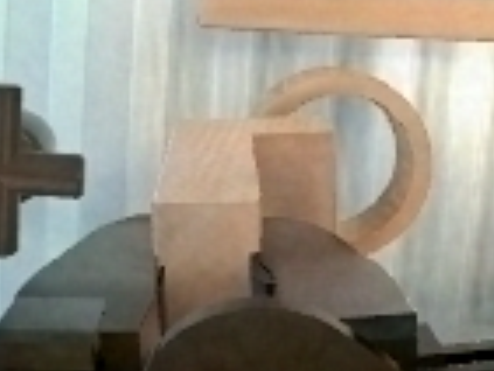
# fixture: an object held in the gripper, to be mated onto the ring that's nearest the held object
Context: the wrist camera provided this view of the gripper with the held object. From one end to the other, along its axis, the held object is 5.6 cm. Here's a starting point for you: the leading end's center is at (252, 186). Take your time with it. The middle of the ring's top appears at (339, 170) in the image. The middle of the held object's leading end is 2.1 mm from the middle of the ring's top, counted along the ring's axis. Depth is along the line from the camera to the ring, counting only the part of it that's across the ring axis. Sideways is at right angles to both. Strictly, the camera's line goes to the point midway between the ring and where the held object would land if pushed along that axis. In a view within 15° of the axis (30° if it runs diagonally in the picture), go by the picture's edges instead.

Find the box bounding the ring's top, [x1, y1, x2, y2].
[241, 72, 433, 262]

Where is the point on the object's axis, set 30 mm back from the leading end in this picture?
(258, 235)

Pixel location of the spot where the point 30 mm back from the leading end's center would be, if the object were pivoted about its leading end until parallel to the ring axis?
(269, 229)

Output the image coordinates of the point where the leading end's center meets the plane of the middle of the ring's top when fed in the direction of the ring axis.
(251, 183)

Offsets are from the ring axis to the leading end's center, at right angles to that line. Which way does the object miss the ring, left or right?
left
